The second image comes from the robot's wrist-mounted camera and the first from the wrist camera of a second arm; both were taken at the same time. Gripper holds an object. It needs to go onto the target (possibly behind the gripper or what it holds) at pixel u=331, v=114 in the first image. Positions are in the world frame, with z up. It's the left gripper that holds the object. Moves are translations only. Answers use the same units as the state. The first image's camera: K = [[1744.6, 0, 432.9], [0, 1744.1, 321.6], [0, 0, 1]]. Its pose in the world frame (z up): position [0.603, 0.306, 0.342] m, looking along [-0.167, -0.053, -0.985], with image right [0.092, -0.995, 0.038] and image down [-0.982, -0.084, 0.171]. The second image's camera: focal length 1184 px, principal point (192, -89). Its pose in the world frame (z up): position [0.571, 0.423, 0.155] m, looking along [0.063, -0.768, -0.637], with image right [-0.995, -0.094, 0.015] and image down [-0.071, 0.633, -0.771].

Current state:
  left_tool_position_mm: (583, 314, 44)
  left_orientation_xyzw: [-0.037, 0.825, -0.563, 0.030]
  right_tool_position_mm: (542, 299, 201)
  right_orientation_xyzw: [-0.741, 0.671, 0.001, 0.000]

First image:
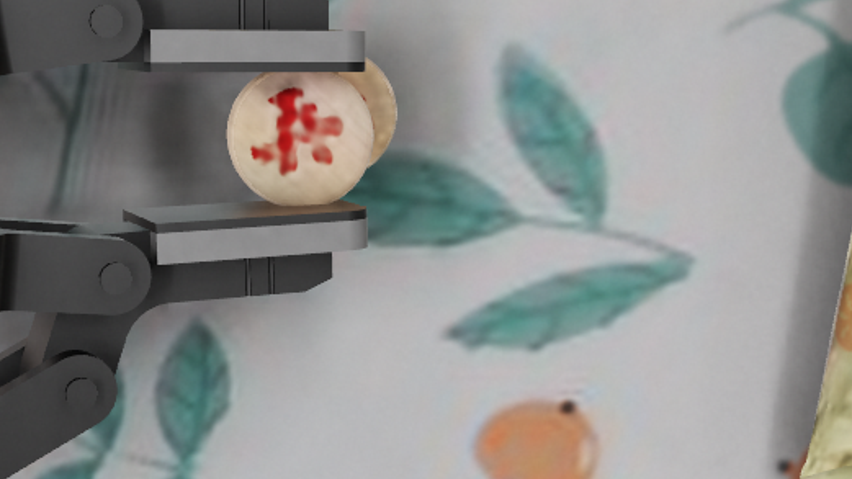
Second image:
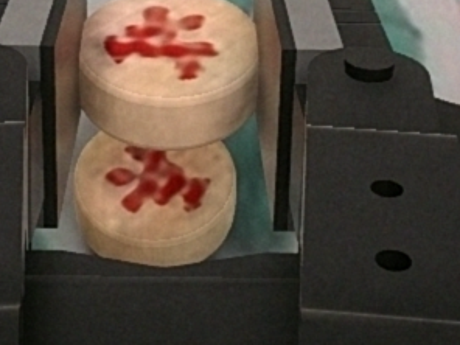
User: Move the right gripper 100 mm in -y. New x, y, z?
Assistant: (542, 199, 201)
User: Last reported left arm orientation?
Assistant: [-0.037, 0.825, -0.563, 0.030]
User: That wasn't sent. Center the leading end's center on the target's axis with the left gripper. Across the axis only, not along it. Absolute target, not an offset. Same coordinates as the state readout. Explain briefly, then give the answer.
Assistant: Now at (583, 314, 44)
Move by (3, -5, 0)
x: 583 + 3 = 586
y: 314 - 5 = 309
z: 44 + 0 = 44
Answer: (586, 309, 44)
